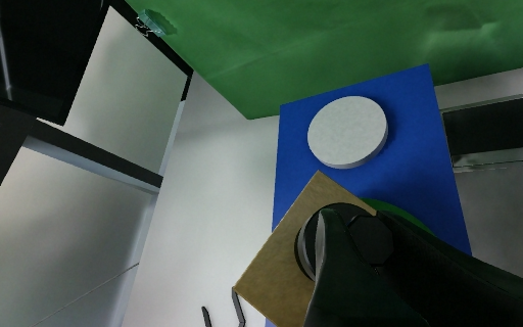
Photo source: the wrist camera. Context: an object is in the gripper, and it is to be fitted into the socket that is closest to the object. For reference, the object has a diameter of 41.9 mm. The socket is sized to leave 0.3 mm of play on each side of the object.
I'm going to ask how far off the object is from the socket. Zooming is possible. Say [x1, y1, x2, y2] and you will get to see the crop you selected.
[250, 177, 400, 327]
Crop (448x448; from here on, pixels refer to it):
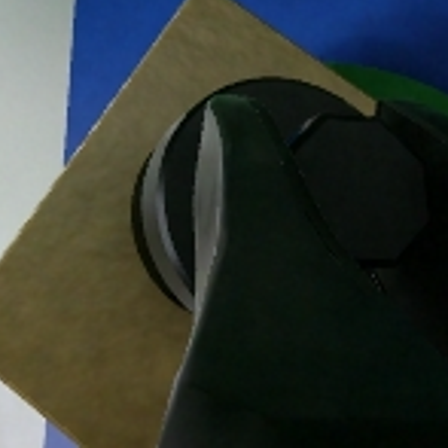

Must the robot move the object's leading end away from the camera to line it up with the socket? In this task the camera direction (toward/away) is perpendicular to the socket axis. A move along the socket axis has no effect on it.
Yes

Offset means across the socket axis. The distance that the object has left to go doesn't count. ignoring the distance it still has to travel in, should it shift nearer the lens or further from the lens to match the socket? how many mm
further from the lens, 4.3 mm

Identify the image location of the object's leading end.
(257, 212)

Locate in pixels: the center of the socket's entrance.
(228, 217)

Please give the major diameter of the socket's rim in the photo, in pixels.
211 px

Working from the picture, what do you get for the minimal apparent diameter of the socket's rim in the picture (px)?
189 px

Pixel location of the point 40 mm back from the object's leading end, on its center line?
(350, 190)

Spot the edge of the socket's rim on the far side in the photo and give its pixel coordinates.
(322, 206)

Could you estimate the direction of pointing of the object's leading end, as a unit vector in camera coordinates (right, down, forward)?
[-0.04, 0.37, 0.93]

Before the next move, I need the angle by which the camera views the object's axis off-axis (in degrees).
18°

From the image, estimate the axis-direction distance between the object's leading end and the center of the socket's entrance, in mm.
32.7 mm

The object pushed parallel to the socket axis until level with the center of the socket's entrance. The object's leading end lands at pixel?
(208, 218)

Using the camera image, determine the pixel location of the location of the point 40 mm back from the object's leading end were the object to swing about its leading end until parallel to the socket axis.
(356, 199)
